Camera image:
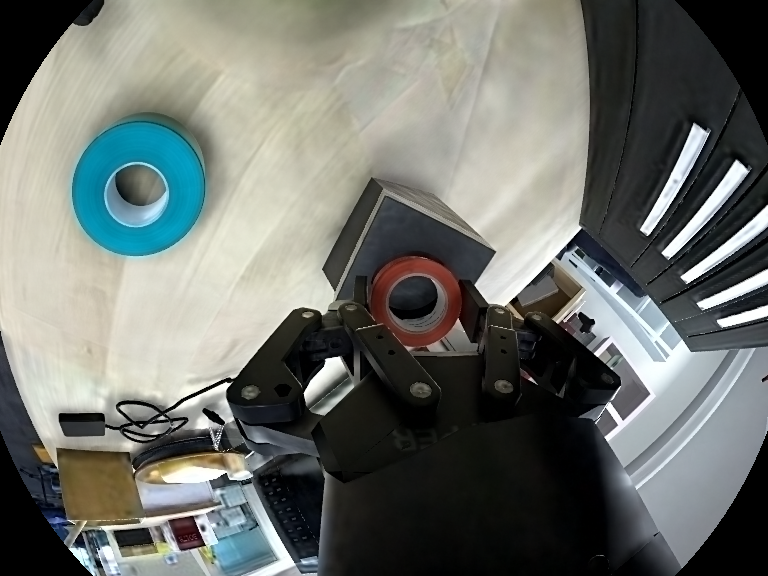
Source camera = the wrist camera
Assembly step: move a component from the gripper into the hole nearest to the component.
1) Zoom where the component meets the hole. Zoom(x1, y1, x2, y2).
zoom(330, 180, 510, 360)
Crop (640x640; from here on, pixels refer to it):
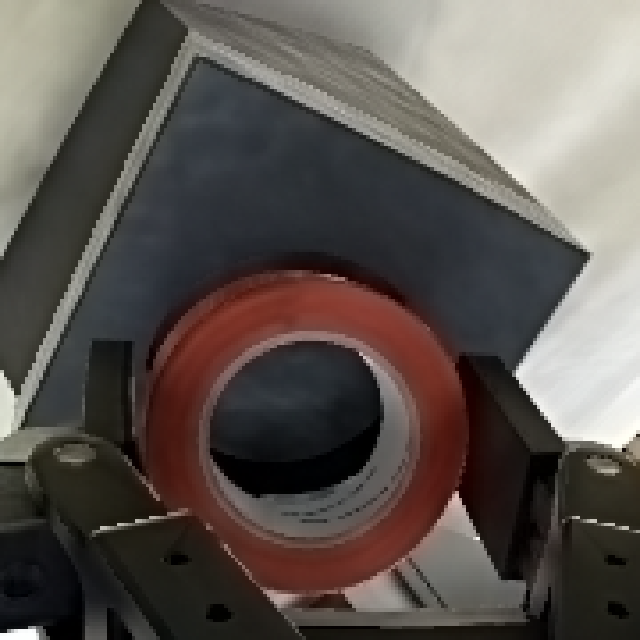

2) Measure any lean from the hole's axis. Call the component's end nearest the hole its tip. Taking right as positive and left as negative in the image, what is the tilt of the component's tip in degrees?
-5°

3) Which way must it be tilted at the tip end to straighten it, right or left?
right

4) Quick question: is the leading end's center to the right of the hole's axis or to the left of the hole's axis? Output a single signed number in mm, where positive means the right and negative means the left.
-0.8

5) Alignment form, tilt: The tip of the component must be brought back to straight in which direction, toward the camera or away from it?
The tip must be brought back 19° toward the camera.

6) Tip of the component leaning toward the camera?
No
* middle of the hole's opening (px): (288, 380)
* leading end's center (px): (292, 415)
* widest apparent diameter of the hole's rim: 283 px
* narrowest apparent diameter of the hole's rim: 241 px
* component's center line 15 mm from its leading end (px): (305, 434)
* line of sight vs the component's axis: 14°
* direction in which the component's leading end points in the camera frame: [-0.05, -0.17, 0.98]
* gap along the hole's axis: 13.9 mm
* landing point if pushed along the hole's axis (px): (283, 376)
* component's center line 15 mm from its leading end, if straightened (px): (304, 463)
